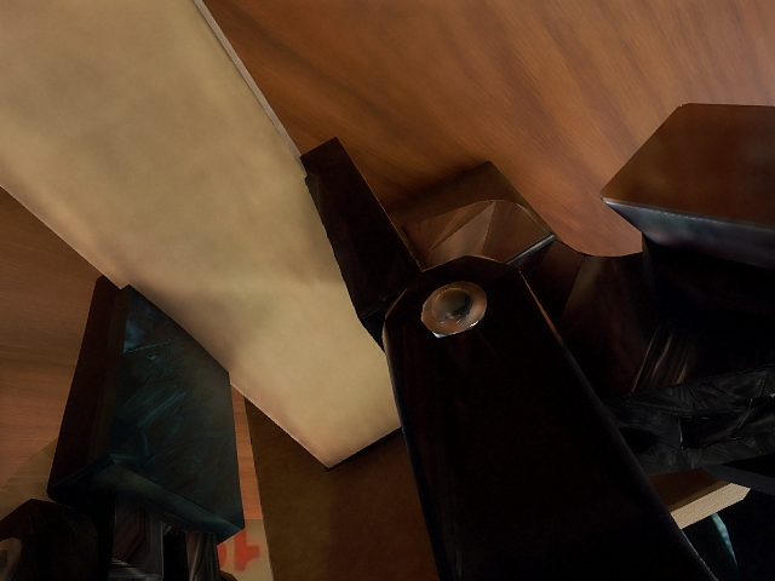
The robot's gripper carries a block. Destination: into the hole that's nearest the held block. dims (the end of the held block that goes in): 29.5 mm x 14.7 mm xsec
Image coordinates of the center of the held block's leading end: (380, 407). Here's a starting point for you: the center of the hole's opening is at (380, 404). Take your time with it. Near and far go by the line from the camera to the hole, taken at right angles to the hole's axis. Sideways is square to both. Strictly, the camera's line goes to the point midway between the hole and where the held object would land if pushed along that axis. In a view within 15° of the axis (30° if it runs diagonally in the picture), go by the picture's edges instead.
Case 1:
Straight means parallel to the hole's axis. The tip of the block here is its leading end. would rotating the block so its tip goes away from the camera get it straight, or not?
yes

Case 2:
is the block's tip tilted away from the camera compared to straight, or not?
no

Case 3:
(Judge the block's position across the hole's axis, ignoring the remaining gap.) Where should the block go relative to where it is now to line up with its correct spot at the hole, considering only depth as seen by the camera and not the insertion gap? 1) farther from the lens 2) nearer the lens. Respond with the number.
1

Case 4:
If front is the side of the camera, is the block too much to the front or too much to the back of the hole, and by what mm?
Too much to the front, 1.9 mm.

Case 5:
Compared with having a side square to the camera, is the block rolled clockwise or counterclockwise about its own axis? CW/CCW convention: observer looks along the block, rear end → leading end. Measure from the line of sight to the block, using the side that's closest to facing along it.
Clockwise

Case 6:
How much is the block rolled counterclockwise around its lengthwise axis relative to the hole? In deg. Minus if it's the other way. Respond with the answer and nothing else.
3

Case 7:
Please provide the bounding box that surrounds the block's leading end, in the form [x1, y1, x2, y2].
[319, 351, 450, 469]

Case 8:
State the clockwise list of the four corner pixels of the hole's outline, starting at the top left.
(308, 405), (430, 341), (461, 403), (326, 473)

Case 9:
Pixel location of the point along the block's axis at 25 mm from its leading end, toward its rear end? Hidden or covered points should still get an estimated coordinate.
(320, 339)

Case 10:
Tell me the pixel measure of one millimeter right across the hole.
4.6

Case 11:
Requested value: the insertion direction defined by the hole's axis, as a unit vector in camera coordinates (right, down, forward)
[0.35, 0.57, 0.74]

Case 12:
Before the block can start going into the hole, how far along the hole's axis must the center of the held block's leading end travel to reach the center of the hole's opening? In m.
0.0023 m

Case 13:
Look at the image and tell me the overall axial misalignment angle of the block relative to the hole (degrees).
9
